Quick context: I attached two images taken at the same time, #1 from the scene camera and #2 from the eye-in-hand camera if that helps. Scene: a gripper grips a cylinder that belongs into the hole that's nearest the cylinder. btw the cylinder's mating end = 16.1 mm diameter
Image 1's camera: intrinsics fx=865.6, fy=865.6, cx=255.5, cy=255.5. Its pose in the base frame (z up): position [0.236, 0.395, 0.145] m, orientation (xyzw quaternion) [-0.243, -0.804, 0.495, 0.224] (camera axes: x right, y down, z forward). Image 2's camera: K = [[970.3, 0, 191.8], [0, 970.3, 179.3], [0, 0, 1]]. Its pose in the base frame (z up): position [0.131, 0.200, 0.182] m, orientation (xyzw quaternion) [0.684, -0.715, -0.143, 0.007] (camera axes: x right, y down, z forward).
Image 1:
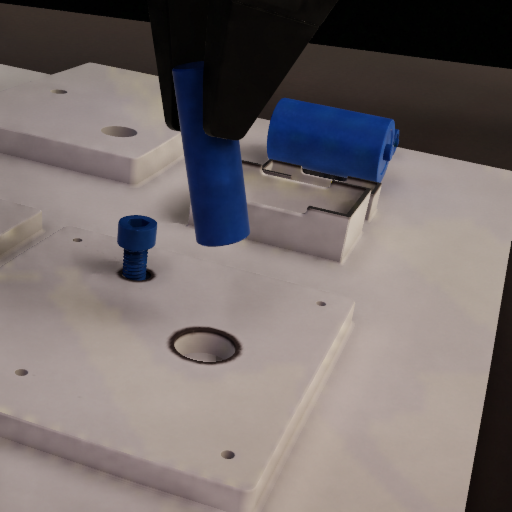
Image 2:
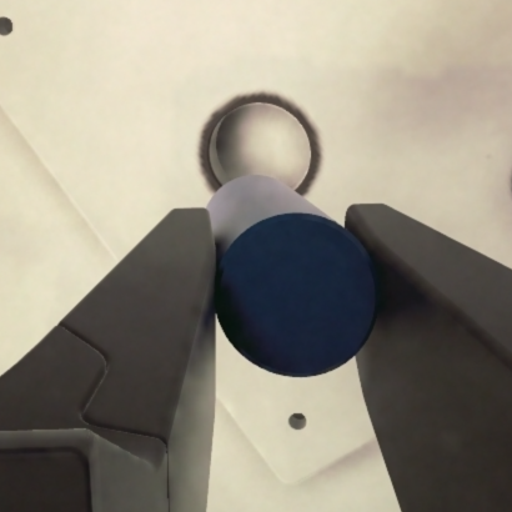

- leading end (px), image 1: [223, 238]
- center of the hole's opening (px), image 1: [205, 344]
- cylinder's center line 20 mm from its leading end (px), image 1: [214, 170]
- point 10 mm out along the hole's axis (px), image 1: [208, 315]
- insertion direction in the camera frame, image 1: [-0.12, 0.90, 0.41]
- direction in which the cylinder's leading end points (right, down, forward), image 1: [0.11, 0.94, 0.33]
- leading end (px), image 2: [256, 229]
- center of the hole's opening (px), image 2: [258, 154]
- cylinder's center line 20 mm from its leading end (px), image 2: [269, 250]
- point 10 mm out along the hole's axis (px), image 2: [251, 165]
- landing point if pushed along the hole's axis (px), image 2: [278, 181]
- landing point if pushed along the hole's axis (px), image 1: [212, 336]

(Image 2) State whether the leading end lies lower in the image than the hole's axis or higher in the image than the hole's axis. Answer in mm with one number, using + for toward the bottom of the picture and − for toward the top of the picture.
5

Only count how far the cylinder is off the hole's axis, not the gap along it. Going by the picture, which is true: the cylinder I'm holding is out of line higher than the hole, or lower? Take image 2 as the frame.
lower

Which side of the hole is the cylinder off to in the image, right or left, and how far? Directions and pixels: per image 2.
Right, 4 mm

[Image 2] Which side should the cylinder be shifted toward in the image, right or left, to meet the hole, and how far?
Left, 4 mm

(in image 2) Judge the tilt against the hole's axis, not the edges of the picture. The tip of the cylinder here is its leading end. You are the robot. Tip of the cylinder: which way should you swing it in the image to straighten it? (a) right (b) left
a

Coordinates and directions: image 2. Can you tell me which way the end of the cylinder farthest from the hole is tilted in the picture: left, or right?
Right

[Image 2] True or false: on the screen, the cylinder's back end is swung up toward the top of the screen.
True
